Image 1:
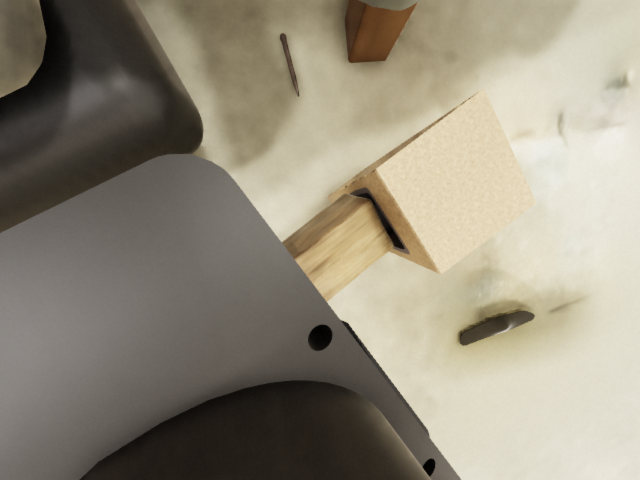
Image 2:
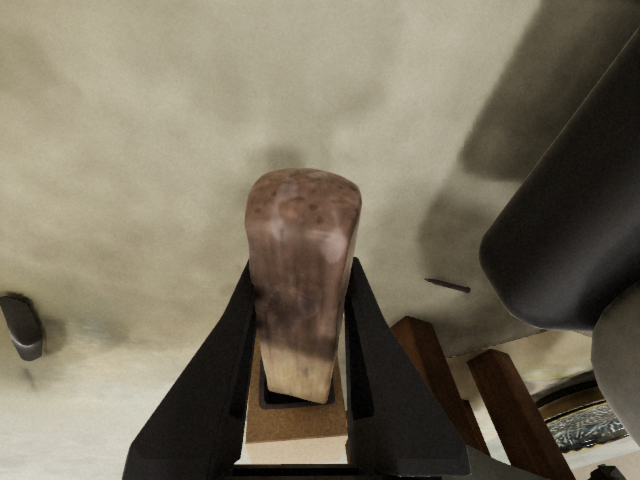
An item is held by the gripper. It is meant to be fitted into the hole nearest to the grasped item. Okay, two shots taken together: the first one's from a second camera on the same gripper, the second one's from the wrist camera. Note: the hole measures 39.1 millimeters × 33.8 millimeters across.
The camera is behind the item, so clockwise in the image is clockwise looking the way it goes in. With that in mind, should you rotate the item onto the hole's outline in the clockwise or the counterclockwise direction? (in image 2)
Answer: Rotate it in the counterclockwise direction.

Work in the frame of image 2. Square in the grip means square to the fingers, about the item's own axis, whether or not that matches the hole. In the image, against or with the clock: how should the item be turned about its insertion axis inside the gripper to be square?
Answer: against the clock

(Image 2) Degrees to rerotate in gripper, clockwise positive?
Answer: -14°

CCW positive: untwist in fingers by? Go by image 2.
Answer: +14°

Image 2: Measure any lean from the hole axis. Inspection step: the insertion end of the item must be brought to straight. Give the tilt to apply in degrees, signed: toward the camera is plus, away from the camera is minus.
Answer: 3°

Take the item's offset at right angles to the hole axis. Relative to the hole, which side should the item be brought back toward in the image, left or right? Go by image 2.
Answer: Left
